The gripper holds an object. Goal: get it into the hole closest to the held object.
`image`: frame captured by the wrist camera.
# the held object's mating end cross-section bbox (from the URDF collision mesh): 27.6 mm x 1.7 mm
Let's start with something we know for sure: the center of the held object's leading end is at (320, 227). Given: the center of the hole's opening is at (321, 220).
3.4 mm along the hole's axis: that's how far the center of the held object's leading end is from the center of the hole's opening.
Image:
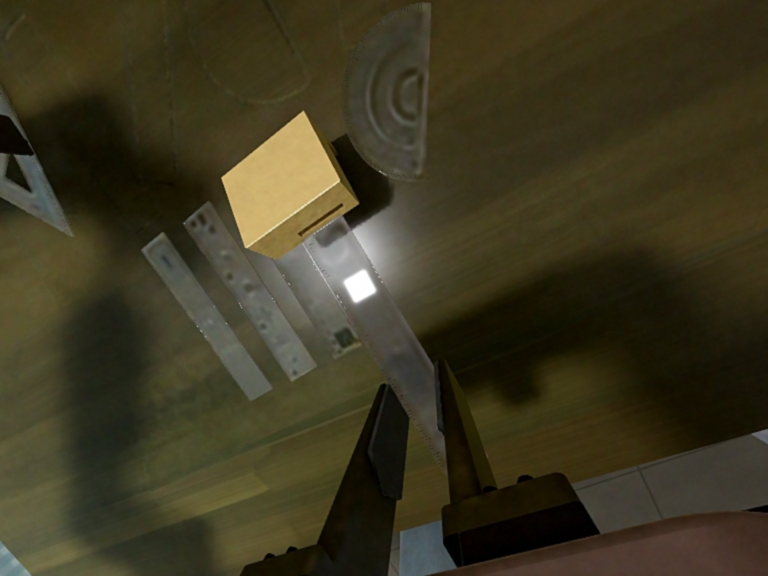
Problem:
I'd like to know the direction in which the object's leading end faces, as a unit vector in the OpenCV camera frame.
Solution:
[-0.52, -0.86, -0.04]

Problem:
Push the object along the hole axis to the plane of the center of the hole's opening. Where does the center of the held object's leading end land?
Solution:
(318, 222)

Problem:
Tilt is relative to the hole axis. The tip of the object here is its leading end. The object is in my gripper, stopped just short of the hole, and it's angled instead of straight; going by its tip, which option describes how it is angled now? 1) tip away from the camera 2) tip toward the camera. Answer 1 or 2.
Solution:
2

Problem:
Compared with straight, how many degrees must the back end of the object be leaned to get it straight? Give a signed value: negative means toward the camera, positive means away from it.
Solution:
-19°

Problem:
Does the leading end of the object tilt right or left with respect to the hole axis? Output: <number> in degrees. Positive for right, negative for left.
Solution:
-6

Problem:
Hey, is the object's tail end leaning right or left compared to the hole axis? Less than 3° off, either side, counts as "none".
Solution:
Right

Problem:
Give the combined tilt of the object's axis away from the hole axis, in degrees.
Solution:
20
